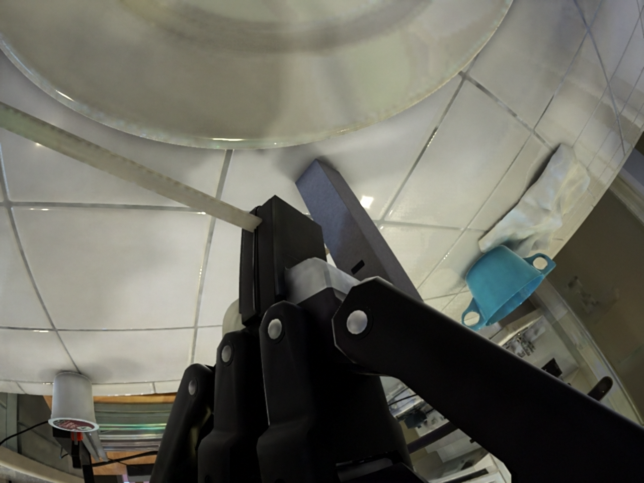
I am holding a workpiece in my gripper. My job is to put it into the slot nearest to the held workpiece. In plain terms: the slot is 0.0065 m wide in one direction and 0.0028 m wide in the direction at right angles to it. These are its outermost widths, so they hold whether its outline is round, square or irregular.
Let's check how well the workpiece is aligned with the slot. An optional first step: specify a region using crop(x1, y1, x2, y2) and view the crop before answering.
crop(290, 220, 390, 320)
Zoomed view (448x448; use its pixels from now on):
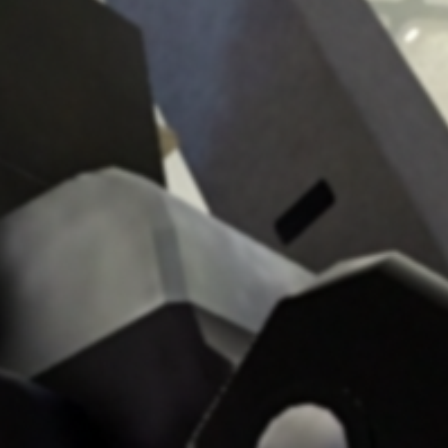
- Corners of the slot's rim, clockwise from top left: (271, 224), (323, 175), (337, 200), (284, 249)
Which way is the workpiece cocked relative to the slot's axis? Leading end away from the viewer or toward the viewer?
Away
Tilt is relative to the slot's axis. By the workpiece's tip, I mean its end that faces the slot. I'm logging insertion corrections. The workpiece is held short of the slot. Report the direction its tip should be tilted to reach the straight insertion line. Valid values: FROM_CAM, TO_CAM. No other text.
TO_CAM
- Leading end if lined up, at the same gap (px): (205, 183)
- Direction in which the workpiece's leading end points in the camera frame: [0.61, 0.28, 0.75]
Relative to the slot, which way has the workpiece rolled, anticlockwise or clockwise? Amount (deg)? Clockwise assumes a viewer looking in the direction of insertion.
Anticlockwise, 2 degrees
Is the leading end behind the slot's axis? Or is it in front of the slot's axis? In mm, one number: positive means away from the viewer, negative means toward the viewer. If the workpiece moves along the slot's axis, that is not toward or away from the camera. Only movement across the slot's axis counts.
+5.8
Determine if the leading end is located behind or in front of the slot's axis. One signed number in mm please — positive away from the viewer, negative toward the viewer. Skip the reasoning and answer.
+5.8
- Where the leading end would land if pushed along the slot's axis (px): (258, 186)
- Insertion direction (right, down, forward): [0.69, 0.24, 0.68]
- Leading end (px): (159, 155)
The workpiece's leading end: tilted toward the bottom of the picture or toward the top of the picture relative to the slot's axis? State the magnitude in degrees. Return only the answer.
Down, 3 degrees
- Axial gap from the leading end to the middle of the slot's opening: 12.5 mm
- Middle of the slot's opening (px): (304, 212)
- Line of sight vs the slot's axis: 39 degrees
